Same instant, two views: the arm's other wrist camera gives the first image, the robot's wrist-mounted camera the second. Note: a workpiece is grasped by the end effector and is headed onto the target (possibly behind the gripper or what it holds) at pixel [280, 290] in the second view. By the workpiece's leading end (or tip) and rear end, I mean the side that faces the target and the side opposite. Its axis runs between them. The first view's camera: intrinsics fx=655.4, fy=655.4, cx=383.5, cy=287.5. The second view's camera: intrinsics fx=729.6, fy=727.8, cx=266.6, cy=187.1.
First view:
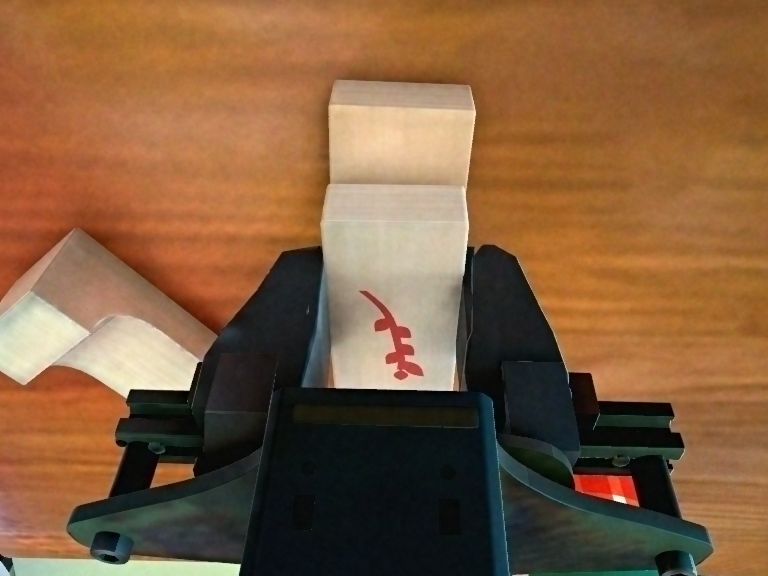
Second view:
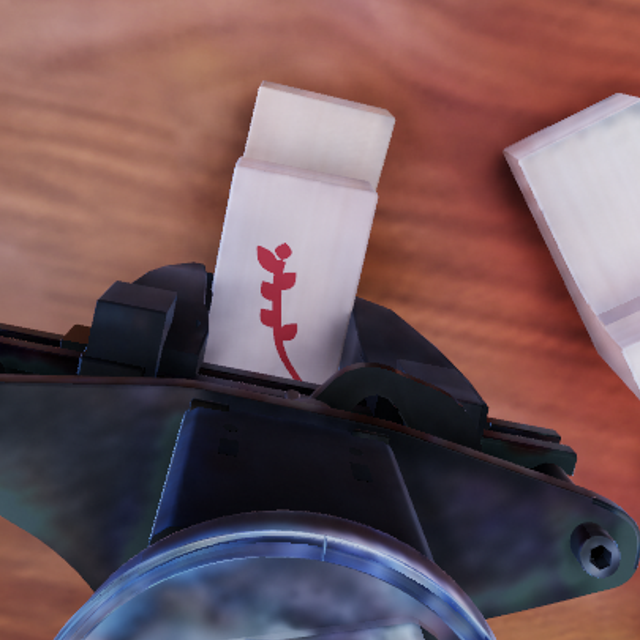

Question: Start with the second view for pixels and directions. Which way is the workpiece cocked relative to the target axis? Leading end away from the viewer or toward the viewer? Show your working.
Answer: If it were straight, the workpiece would be seen about 22° from end-on
It's seen about 19° from end-on
Its rear end leans 22 - 19 = 3° toward the viewer, so its leading end points away from the viewer
Answer: Away

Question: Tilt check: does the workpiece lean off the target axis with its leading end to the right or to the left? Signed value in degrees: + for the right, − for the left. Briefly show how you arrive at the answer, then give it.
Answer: Leading end at x=278, y=297
10 mm back along its center line: x=278, y=312
If it were straight, that would be at x=277, y=315
The difference has a component of 0.7 px to the right
At about 4.7 px/mm, that's 0.7 / 4.7 = 0.1 mm
Its rear end leans asin(0.1 / 10) = 1° that way, so its leading end points to the left
Answer: -1

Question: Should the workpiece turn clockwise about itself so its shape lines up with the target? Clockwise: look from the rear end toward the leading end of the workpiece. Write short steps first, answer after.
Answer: Across its leading end, its midline runs from x=214, y=285 to x=341, y=309
Matched to the target, that would run from x=214, y=283 to x=341, y=312
So it's rolled about 2° anticlockwise
Answer: Yes

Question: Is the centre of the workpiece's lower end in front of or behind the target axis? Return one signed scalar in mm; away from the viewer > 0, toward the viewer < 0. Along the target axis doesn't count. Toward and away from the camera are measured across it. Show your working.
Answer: The second view: leading end at x=278, y=297, target at x=280, y=290
The first view: leading end at x=394, y=290, target at x=393, y=280
Let g be the gap along the axis, d the offset away from the second view's camera, and s the offset to the right in the second view
s ≈ -0.5 mm
In the second view it looks 1.6 mm out along the axis: 0.37 g + 0.93 d = 1.6
In the first view it looks 2.2 mm out along the axis: 0.6 g - 0.79 d + 0.13 s = 2.2
Solving: g = 4.0 mm, d = 0.1 mm
Answer: 0.1
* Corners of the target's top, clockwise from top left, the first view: x=326, y=102, x=478, y=109, x=440, y=406, x=333, y=402
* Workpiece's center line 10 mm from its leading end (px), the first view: x=394, y=318
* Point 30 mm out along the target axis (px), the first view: x=391, y=366
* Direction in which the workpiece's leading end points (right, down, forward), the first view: [0.03, -0.66, 0.75]
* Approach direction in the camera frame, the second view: [0.03, -0.23, 0.97]
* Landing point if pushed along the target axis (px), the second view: x=278, y=291
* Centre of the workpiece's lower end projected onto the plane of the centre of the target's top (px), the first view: x=395, y=280
